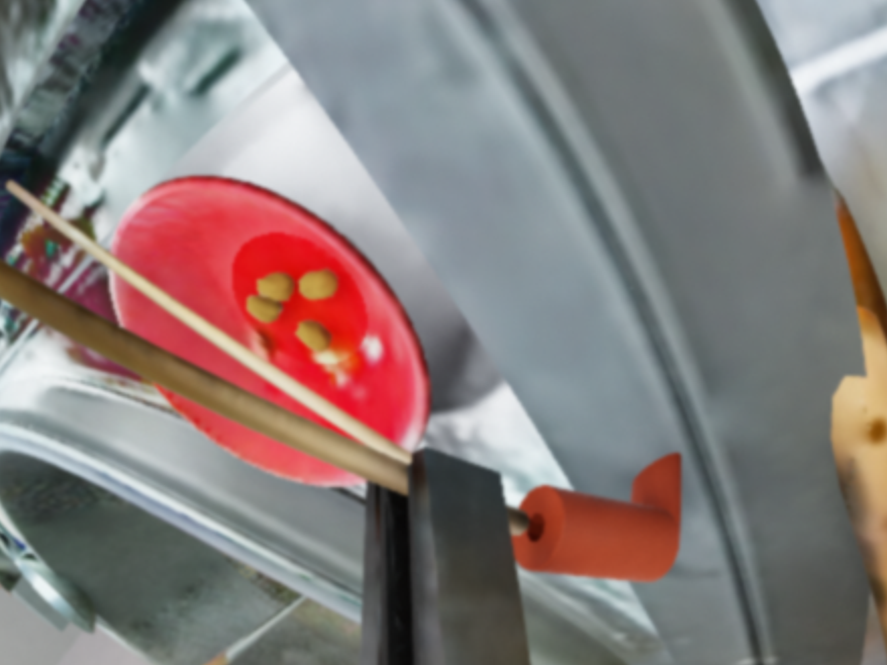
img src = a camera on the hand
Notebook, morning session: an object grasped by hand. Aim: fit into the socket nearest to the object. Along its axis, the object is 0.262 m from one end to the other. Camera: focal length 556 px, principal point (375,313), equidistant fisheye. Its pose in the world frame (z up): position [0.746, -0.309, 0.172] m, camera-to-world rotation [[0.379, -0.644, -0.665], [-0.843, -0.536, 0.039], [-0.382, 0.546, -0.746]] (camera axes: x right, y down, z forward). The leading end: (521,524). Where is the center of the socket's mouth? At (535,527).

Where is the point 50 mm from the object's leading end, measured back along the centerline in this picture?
(361,460)

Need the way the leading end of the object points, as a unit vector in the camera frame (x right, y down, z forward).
[0.79, 0.46, 0.40]

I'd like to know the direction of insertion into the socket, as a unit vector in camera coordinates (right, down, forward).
[0.92, 0.31, 0.22]

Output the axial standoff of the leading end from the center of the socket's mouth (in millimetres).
2.4 mm

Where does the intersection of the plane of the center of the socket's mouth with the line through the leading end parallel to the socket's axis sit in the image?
(529,525)

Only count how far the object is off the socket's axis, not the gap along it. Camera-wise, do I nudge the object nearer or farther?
nearer

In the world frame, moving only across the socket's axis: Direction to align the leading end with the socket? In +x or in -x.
+x

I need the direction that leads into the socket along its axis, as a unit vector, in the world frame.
[0.00, -0.94, -0.35]

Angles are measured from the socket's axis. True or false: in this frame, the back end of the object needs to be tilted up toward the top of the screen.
False

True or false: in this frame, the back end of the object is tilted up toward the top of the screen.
True

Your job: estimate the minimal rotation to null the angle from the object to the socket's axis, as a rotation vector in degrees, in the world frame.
[-1, -5, 14]

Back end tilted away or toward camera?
toward

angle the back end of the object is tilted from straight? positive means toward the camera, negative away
+14°

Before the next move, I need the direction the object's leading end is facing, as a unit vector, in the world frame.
[-0.27, -0.90, -0.35]

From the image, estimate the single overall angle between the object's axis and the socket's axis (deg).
15°
